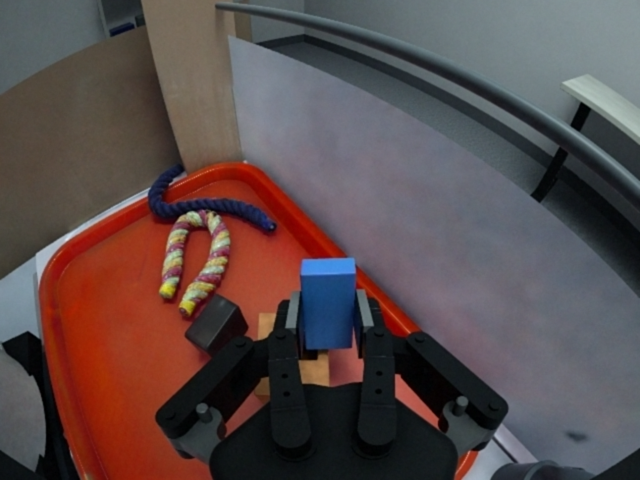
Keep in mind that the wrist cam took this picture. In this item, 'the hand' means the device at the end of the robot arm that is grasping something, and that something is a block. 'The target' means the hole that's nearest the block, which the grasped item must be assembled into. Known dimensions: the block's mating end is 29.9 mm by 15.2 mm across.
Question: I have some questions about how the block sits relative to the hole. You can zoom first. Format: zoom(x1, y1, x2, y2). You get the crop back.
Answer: zoom(210, 210, 420, 420)
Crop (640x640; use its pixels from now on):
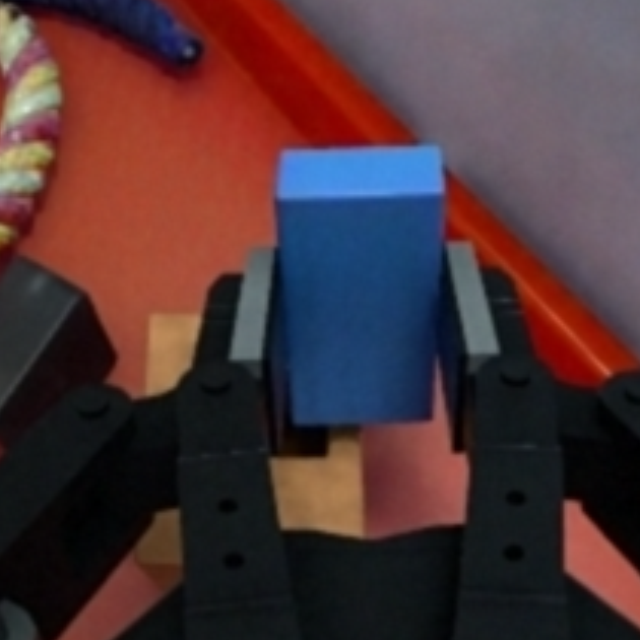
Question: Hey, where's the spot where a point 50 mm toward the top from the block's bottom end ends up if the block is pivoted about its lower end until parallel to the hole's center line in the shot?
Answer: (376, 298)
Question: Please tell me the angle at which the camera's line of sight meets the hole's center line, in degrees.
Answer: 19°
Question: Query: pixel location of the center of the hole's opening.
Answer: (256, 421)
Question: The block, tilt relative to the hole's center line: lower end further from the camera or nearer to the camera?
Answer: Nearer
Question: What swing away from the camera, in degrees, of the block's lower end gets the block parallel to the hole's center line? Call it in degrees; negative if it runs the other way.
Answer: 22
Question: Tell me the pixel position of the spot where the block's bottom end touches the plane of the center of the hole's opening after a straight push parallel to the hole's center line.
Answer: (362, 409)
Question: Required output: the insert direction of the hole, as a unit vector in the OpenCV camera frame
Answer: [-0.02, 0.63, 0.78]
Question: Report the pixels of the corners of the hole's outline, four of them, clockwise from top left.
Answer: (186, 385), (327, 385), (329, 457), (183, 457)
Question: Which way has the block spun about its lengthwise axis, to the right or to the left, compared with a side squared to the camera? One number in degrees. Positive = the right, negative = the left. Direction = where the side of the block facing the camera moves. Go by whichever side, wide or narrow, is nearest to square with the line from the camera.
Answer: 0
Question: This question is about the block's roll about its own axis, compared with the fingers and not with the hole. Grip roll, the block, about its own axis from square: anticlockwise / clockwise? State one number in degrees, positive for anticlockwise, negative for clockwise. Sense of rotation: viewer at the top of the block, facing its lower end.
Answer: 0
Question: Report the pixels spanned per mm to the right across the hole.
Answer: 4.6
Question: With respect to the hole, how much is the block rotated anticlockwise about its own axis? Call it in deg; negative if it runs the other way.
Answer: -2
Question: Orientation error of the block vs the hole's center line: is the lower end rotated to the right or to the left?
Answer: Right
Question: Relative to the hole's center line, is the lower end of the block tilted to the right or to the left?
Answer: Right
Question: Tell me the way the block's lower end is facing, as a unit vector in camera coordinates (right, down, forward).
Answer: [0.04, 0.87, 0.49]
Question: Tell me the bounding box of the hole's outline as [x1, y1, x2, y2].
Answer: [183, 385, 329, 457]
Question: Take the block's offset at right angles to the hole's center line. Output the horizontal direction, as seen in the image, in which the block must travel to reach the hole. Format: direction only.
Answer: left
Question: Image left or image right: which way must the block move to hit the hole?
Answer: Image left
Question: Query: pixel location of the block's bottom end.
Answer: (363, 400)
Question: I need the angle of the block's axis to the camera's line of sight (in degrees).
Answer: 42°
